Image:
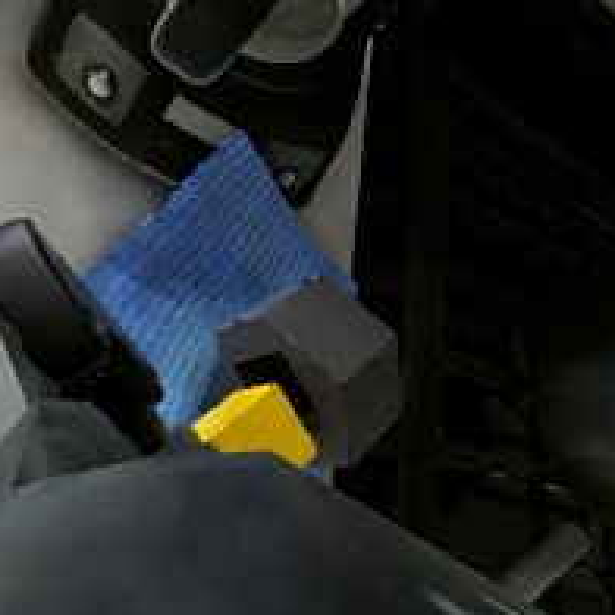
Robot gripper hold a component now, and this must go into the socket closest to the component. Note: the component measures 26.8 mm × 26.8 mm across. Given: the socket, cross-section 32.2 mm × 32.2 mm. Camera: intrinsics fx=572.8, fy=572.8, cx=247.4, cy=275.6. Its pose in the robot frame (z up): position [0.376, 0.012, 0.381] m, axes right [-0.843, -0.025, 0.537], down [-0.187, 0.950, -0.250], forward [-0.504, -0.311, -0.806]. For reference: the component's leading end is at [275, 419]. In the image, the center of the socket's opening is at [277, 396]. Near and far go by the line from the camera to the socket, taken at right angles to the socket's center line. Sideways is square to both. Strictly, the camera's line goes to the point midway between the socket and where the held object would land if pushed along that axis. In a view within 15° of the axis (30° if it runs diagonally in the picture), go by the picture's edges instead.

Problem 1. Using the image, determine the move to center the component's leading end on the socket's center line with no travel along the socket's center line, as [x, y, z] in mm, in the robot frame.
[2.2, -3.0, -6.6]
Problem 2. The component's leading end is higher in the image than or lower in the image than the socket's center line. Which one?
Lower
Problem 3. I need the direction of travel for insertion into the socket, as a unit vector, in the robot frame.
[-0.80, -0.60, 0.00]
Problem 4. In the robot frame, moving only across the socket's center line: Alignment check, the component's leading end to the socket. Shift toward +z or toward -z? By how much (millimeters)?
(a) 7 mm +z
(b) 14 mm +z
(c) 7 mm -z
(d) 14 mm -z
c
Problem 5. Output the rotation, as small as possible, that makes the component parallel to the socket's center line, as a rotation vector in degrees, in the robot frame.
[0, 0, 0]
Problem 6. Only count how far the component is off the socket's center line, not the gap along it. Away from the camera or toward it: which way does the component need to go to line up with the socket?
away
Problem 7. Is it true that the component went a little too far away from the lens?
No
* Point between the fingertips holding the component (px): [193, 502]
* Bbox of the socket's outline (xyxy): [232, 350, 328, 436]
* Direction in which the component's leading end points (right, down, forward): [0.69, -0.43, 0.59]
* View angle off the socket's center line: 58°
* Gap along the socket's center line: 10 mm
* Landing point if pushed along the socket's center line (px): [293, 404]
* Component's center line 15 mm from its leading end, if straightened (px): [245, 446]
